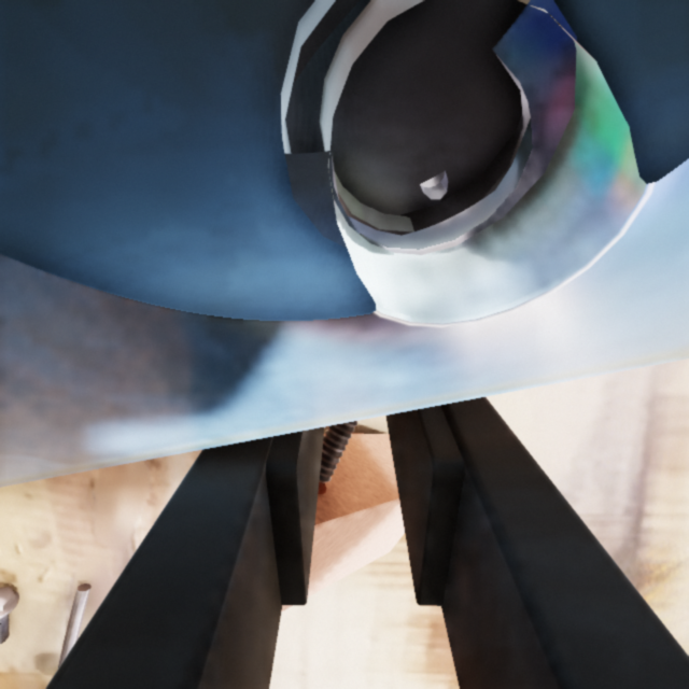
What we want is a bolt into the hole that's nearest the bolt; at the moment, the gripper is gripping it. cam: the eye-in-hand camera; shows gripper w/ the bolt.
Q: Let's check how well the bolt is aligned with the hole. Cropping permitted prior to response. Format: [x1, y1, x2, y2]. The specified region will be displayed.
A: [250, 400, 380, 530]
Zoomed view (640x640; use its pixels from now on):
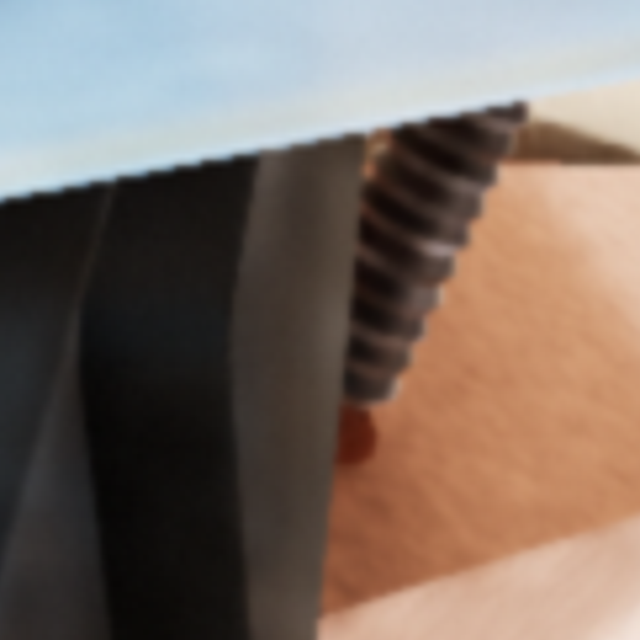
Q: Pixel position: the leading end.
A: (333, 380)
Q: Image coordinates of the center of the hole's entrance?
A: (314, 407)
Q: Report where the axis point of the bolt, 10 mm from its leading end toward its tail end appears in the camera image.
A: (430, 178)
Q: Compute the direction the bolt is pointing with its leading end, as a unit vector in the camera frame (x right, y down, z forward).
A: [-0.43, 0.90, 0.02]
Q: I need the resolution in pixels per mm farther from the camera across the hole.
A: 12.4
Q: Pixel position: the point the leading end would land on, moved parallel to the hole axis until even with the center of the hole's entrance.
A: (326, 389)
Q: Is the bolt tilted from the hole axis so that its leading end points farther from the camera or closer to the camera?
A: closer
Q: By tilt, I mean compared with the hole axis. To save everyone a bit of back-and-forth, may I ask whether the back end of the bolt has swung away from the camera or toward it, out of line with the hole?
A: Away
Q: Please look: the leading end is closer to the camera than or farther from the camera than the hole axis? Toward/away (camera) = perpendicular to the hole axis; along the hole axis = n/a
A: farther
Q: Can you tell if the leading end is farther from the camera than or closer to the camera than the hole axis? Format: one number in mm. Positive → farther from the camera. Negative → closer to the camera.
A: +1.8
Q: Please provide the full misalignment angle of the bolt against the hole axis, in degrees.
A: 12
